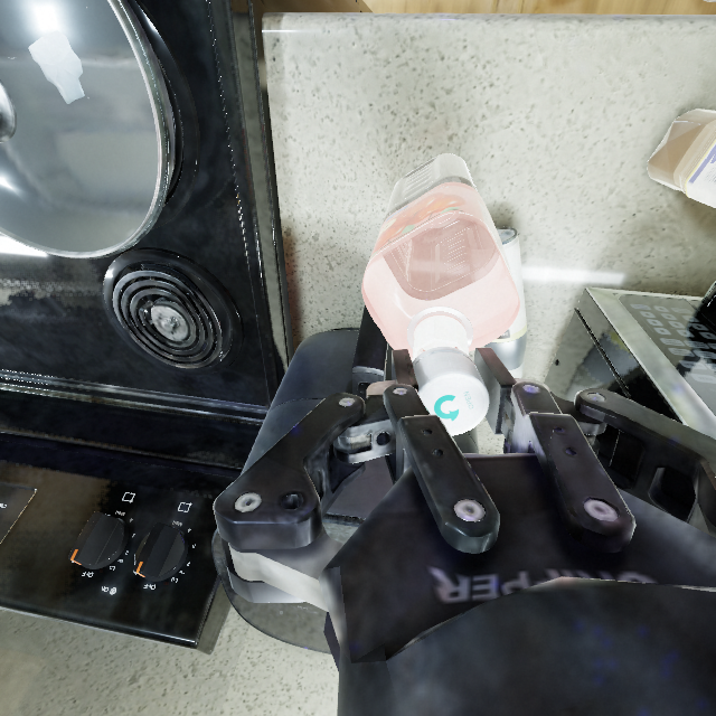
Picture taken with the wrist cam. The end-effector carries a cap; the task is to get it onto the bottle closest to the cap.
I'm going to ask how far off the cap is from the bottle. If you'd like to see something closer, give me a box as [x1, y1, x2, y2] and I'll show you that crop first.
[370, 300, 520, 450]
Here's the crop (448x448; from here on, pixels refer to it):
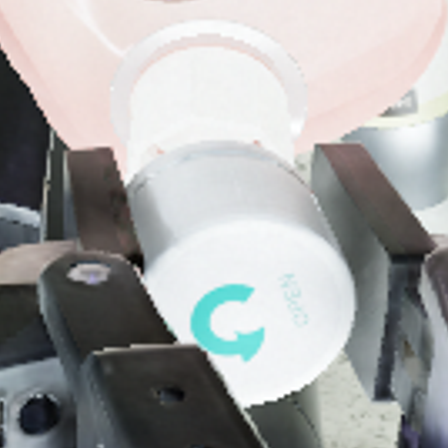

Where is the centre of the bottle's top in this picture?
[207, 185]

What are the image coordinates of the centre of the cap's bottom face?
[212, 232]

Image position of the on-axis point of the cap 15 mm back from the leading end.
[231, 284]

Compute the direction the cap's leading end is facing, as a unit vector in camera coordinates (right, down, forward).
[0.02, -0.44, 0.90]

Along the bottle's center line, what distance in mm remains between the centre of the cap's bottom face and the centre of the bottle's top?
7.0 mm

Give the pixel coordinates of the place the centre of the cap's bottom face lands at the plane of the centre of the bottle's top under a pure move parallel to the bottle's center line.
[211, 203]

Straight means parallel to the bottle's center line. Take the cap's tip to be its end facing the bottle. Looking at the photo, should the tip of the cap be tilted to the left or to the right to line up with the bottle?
To the right.

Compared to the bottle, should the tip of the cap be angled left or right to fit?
Right.

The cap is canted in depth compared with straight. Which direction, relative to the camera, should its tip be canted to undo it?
Toward the camera

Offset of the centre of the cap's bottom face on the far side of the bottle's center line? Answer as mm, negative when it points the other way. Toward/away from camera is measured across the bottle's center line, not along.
3.6

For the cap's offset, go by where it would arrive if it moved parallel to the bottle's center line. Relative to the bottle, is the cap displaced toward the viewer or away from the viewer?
Away from the viewer
